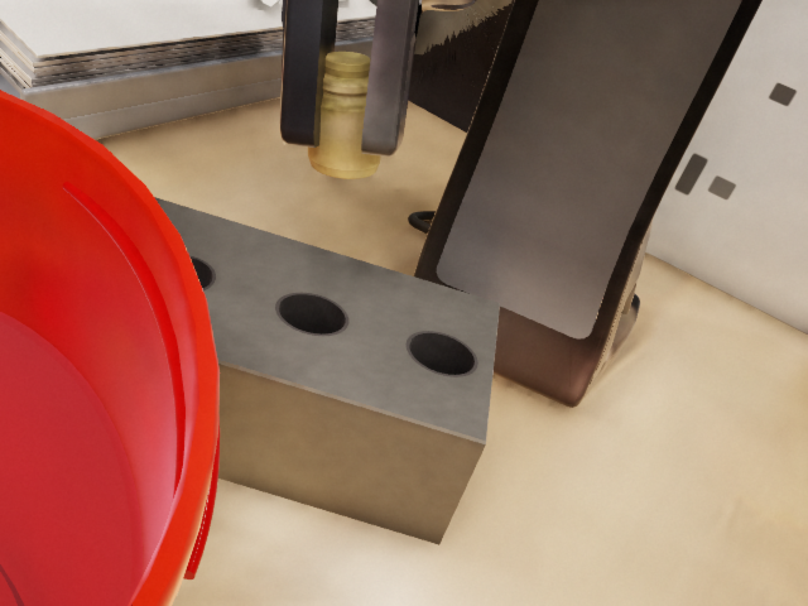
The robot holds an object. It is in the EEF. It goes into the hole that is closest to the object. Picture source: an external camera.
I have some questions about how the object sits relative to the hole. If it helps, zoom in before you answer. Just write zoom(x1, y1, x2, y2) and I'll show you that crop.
zoom(70, 40, 460, 430)
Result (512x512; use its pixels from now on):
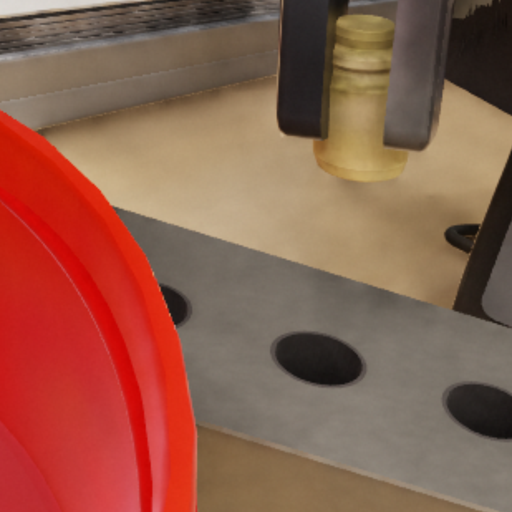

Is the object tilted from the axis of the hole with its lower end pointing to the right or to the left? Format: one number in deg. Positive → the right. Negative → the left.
+10

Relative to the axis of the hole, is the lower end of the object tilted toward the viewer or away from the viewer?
toward

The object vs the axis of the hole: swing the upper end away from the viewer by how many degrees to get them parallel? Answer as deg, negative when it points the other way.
-3

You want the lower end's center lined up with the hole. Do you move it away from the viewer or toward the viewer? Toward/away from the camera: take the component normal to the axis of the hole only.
toward

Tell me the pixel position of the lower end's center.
(360, 166)

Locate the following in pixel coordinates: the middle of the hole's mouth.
(318, 358)

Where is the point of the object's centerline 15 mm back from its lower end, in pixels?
(364, 70)

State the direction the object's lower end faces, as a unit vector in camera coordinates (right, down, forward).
[-0.08, 0.83, 0.54]

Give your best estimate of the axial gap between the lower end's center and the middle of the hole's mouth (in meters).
0.0356

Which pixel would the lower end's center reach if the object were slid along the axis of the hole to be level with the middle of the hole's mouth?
(319, 346)
